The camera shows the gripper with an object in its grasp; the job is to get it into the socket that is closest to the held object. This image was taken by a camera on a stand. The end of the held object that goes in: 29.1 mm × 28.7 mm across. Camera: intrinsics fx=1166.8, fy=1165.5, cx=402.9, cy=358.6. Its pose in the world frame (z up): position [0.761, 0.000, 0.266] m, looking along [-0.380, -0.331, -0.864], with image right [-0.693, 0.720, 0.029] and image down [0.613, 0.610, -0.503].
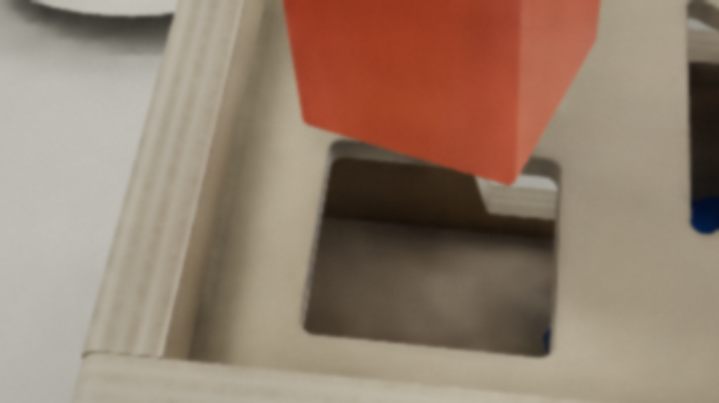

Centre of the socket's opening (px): (436, 242)
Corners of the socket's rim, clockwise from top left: (331, 138), (561, 160), (554, 358), (298, 333)
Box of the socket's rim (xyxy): [298, 138, 561, 358]
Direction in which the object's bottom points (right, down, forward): [0.06, 0.56, 0.83]
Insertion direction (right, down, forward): [-0.03, 0.50, 0.86]
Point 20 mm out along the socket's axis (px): (444, 150)
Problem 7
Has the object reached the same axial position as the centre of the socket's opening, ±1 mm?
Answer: No
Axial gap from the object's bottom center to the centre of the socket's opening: 24.6 mm
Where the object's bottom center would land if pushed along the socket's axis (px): (441, 201)
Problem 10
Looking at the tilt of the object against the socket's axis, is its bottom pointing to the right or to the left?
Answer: Right
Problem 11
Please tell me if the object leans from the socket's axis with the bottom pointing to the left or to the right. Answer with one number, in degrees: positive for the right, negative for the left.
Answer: +5.4
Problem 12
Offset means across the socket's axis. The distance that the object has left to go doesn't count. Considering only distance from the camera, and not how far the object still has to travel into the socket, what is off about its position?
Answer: It is too far from the camera
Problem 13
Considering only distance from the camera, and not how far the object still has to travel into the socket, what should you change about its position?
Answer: Move it closer to the camera
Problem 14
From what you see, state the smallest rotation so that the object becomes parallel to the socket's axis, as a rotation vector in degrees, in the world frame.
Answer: [-6, -1, 0]
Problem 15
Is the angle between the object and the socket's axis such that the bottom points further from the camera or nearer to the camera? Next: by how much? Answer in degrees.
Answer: Nearer, 3.5°
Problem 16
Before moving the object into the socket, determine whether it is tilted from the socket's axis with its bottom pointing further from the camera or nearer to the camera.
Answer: Nearer
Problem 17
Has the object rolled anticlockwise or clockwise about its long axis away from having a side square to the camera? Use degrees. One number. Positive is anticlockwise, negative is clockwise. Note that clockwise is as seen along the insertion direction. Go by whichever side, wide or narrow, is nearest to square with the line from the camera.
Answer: -25.3
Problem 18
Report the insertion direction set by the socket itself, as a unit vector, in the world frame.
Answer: [0.00, 0.00, -1.00]
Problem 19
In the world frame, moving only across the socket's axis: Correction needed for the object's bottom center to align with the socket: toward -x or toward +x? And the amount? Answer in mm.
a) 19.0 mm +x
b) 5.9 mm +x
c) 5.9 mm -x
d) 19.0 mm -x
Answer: b
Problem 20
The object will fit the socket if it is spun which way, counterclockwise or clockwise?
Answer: counterclockwise
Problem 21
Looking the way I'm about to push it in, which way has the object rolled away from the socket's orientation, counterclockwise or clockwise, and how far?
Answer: Clockwise, 19.7°.
